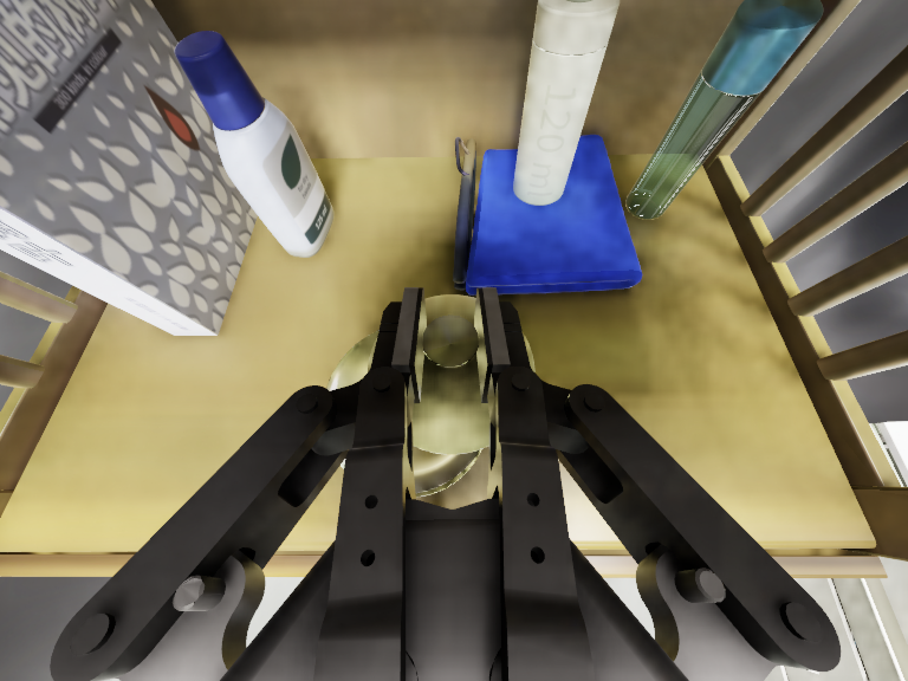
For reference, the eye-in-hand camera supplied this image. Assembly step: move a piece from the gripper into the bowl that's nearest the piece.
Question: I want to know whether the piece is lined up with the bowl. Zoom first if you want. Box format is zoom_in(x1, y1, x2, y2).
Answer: zoom_in(250, 190, 620, 560)
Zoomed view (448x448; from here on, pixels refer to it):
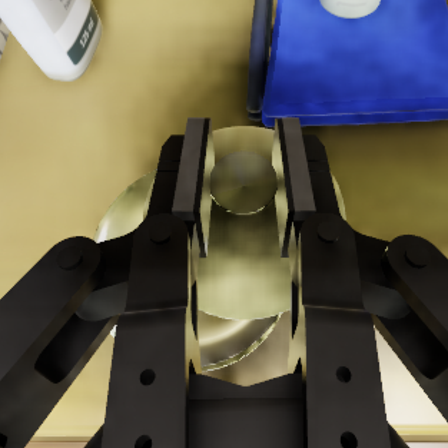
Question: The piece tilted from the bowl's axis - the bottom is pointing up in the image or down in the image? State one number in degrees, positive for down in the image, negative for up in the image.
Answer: +1
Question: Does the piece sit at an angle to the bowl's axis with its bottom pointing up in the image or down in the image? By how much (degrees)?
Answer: down, 1°
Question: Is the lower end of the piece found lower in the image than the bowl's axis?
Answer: no
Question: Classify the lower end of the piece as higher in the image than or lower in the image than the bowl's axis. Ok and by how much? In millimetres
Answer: higher, 8 mm
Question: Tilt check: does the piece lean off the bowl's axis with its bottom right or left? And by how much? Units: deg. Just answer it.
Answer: left, 1°
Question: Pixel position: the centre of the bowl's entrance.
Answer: [190, 253]
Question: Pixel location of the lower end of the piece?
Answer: [244, 213]
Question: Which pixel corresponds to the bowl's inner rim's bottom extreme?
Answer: [183, 360]
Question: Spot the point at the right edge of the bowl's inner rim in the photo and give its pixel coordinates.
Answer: [286, 253]
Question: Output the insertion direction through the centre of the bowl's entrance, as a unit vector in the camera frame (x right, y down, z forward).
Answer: [0.01, 0.40, 0.92]
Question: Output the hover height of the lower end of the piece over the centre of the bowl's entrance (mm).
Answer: 29 mm
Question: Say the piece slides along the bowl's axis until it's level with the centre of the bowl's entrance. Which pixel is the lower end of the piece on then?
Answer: [245, 234]
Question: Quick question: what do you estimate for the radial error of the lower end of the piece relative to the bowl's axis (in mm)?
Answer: 26 mm
